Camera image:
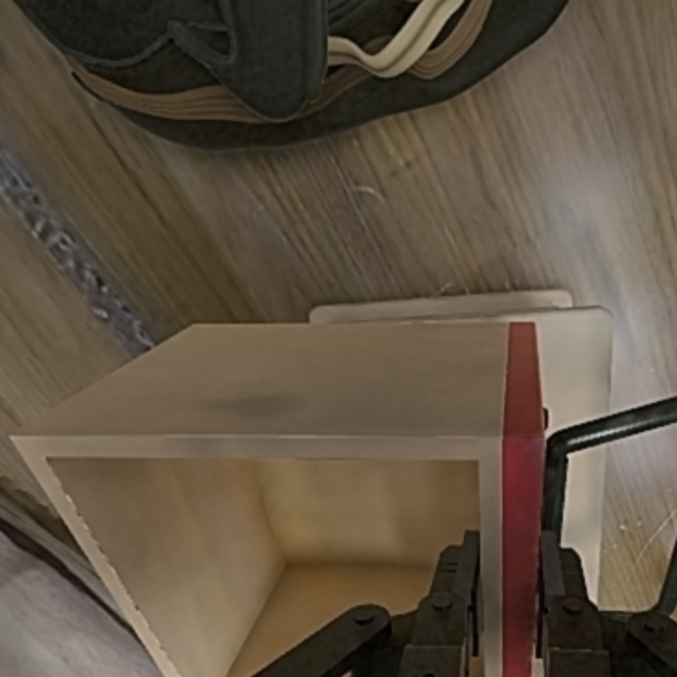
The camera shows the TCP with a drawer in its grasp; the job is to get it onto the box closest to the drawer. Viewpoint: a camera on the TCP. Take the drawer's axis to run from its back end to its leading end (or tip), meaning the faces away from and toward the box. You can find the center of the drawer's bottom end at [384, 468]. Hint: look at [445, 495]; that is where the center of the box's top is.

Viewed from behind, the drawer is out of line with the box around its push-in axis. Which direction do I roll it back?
Counterclockwise
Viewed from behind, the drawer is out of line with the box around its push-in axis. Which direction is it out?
Clockwise
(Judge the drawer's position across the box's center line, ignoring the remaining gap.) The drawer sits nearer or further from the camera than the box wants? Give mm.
Nearer, 13.5 mm.
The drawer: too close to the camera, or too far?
Too close
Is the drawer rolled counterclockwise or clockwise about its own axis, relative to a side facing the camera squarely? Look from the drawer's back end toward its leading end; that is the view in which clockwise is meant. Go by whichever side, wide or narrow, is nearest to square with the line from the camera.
counterclockwise
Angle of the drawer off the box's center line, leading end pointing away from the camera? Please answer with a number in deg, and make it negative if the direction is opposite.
-9
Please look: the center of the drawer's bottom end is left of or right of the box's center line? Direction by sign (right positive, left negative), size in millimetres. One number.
-28.5
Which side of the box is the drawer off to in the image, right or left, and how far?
Left, 28.5 mm
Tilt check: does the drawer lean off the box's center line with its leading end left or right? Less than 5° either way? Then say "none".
none
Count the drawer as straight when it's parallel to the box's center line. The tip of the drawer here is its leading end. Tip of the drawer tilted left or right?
Right
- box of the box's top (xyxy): [237, 306, 616, 632]
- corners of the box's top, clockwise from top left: [237, 333], [616, 306], [597, 613], [322, 632]
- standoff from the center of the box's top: 18.1 mm
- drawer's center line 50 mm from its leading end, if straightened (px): [365, 520]
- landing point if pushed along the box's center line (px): [390, 454]
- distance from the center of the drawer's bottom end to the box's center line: 31.6 mm
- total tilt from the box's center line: 10°
